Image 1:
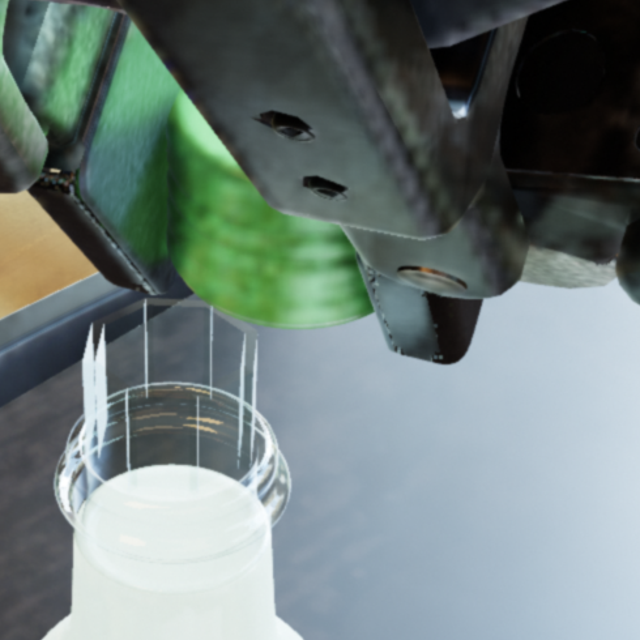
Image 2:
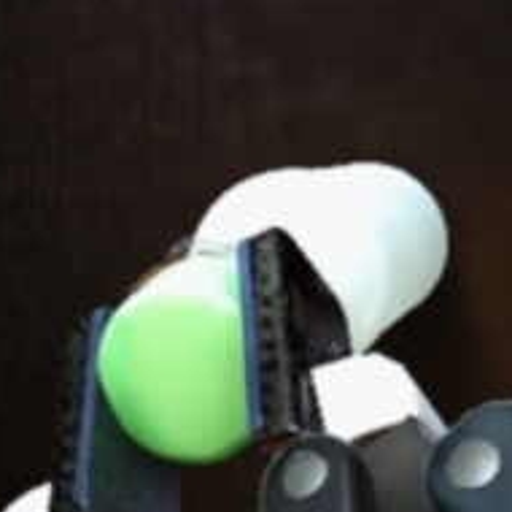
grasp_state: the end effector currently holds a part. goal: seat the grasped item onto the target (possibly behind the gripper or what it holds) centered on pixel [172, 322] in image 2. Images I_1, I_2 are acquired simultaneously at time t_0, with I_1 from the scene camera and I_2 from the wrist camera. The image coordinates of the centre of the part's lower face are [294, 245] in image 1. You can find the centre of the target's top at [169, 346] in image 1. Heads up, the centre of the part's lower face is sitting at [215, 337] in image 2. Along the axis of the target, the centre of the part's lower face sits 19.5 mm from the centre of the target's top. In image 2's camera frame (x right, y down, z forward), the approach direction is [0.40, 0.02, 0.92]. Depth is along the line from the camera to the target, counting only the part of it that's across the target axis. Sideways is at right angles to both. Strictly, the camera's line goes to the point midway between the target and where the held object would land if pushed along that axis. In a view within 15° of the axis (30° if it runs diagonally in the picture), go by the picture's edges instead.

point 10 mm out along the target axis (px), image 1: [169, 272]
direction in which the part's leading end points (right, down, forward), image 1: [0.09, 0.69, 0.71]
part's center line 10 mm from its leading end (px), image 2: [197, 358]
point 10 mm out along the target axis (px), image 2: [147, 333]
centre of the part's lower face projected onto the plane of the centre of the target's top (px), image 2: [256, 316]
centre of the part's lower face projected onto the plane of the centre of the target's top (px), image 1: [287, 399]
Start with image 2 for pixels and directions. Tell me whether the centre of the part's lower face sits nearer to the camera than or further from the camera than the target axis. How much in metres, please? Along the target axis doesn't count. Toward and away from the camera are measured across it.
nearer, 0.0151 m
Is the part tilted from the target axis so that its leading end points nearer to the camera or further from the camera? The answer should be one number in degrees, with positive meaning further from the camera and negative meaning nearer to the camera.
+3
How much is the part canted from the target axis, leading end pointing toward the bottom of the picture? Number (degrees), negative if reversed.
-9
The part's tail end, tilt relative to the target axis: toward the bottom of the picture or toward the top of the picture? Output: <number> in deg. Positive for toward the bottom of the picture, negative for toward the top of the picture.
+9
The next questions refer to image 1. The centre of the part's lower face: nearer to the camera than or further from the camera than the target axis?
nearer
